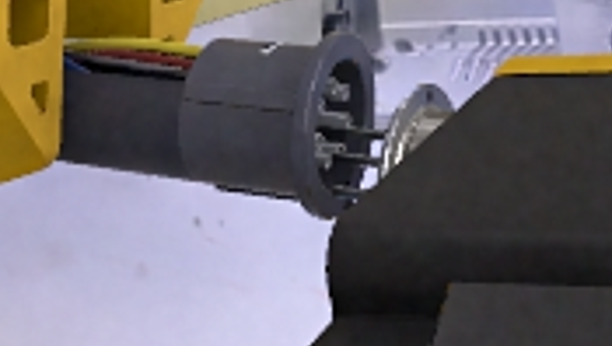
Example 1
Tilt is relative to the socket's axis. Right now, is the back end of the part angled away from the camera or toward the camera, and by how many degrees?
Toward the camera, 7 degrees
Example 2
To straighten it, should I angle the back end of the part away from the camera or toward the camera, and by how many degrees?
Away from the camera, 7 degrees
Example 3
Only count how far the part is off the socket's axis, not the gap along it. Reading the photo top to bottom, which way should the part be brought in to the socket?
Toward the top
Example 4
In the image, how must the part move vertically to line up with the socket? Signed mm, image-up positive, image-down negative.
+6.6 mm
